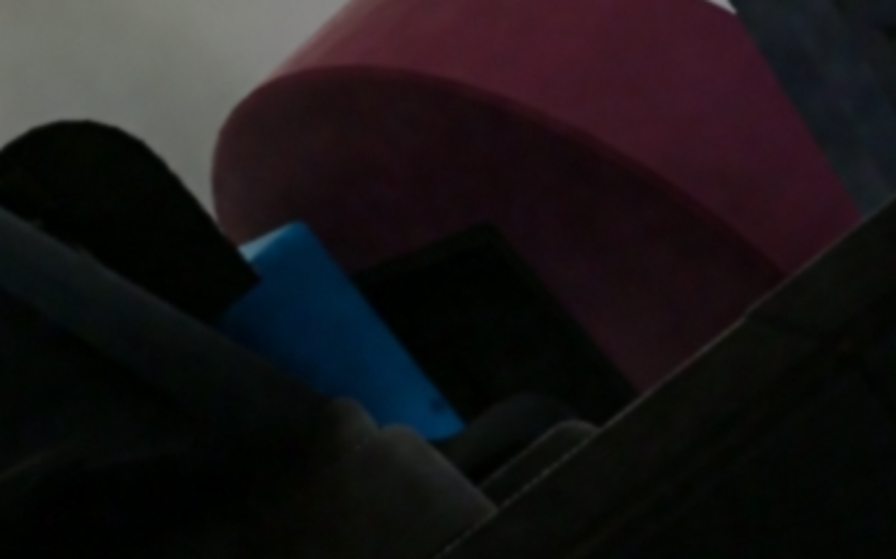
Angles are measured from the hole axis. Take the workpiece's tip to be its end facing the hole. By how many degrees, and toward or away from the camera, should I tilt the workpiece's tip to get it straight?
7 degrees, away from the camera.

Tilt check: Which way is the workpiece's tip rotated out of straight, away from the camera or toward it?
The tip is rotated 7° toward the camera.

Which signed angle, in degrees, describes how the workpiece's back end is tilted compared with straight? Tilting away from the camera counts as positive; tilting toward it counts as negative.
+7°

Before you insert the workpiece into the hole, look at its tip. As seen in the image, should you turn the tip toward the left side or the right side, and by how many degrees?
The left side, 7 degrees

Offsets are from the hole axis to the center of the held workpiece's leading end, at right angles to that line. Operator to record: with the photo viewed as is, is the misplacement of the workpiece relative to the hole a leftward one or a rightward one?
Leftward

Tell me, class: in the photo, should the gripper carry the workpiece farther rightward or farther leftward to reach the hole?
It should carry it farther rightward.
